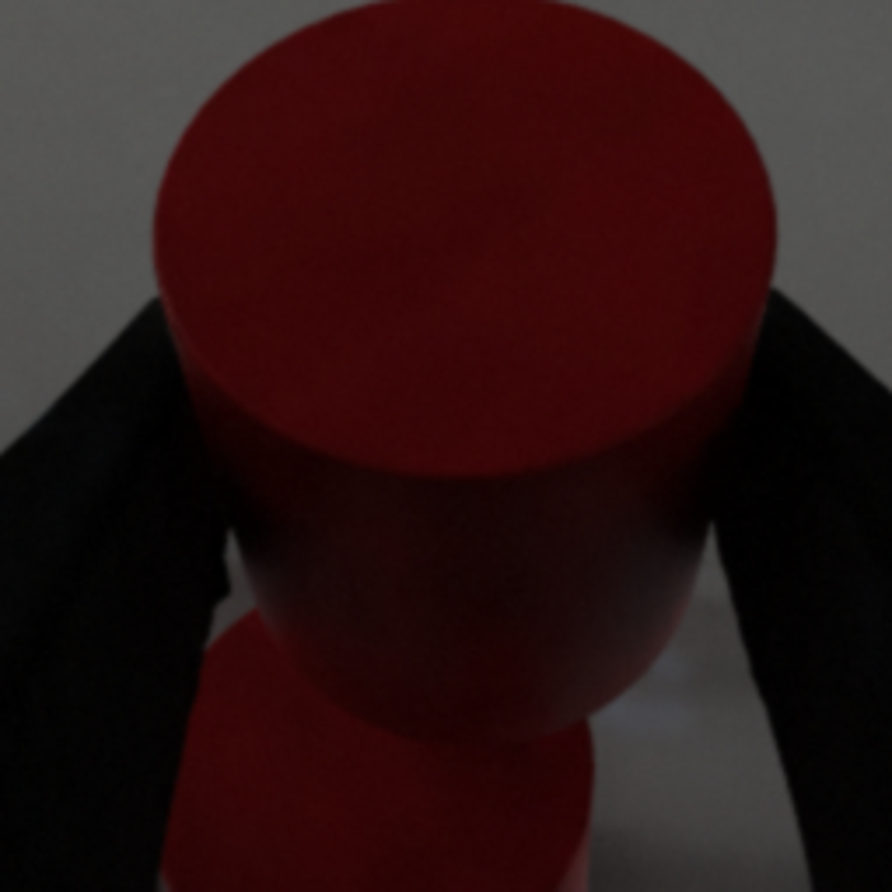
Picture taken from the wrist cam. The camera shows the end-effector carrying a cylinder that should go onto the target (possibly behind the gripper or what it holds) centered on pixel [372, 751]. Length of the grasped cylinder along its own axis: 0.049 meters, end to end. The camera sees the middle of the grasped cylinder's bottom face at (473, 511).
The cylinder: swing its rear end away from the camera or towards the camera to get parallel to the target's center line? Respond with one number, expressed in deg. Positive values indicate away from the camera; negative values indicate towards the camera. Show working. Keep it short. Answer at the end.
If it were straight, the cylinder would be seen about 39° from end-on
It's seen about 27° from end-on
Its rear end leans 39 - 27 = 12° towards the camera, so its bottom points away from the camera
So: 12

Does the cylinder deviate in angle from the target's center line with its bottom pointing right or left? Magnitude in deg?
1° right

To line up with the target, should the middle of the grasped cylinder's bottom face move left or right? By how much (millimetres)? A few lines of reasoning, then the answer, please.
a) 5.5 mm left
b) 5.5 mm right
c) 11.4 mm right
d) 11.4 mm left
Bottom at (473, 511), target at (372, 751)
Gap along the axis ≈ 22.5 mm
Pushed straight on, it lands at (475, 647)
Its miss has a component of 109.4 px right
Scale that way ≈ 9.57 px/mm
Offset = 109.4 / 9.57 = 11.4 mm
So: d

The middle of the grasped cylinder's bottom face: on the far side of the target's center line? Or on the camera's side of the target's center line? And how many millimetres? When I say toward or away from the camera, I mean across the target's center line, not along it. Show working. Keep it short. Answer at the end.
Bottom at (473, 511), target at (372, 751)
Gap along the axis ≈ 22.5 mm
Pushed straight on, it lands at (475, 647)
Its miss has a component of 95.3 px away from the camera
Scale that way ≈ 8.71 px/mm
Offset = 95.3 / 8.71 = 10.9 mm
So: 10.9 mm to the far side

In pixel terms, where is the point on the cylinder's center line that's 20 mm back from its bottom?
(470, 405)

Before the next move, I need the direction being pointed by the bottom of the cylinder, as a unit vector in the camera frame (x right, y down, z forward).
[0.01, 0.67, 0.74]

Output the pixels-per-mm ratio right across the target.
9.9
